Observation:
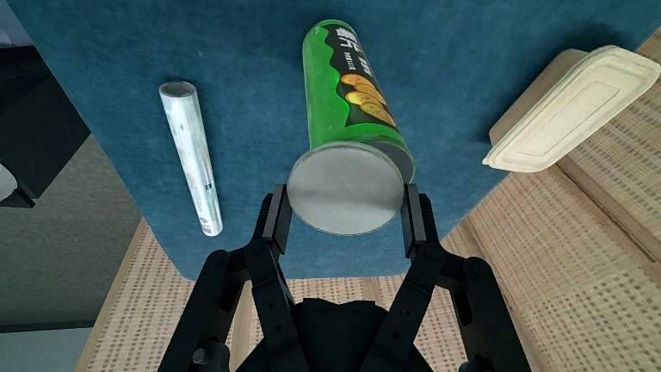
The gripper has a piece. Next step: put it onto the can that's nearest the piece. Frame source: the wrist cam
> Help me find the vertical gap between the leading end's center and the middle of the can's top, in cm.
0.93 cm
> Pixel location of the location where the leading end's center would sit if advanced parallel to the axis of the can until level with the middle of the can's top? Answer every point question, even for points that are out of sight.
(342, 179)
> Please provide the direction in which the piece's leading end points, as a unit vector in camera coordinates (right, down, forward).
[0.08, -0.63, 0.77]
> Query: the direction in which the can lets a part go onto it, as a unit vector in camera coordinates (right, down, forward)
[-0.11, -0.76, 0.64]
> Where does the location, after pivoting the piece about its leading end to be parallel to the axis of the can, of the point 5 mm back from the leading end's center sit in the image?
(345, 197)
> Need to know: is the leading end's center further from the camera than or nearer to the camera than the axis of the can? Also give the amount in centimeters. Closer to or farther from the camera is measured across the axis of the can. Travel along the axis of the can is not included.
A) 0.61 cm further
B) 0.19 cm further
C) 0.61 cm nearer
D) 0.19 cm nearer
C
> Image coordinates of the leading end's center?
(344, 190)
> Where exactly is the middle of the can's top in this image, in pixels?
(363, 181)
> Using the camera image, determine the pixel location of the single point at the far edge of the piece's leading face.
(352, 228)
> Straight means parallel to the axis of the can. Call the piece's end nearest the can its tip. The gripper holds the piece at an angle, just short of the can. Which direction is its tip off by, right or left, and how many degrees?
Right, 8 degrees
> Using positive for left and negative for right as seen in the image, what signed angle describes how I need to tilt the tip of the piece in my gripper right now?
8°
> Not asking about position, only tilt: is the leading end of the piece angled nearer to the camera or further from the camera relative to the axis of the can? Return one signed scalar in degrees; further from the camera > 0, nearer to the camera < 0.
12
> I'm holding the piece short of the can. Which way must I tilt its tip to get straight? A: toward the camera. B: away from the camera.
A
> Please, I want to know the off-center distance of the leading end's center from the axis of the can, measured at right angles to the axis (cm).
1.44 cm
